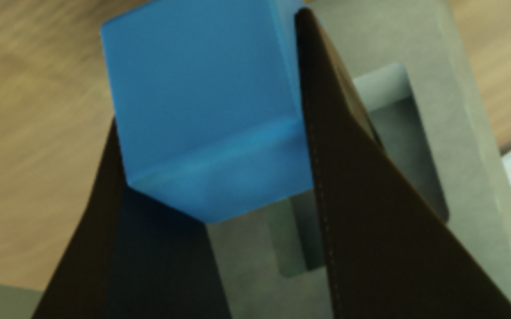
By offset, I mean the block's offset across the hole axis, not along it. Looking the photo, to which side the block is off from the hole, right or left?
Left
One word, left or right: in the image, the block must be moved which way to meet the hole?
right
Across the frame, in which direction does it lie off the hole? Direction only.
left
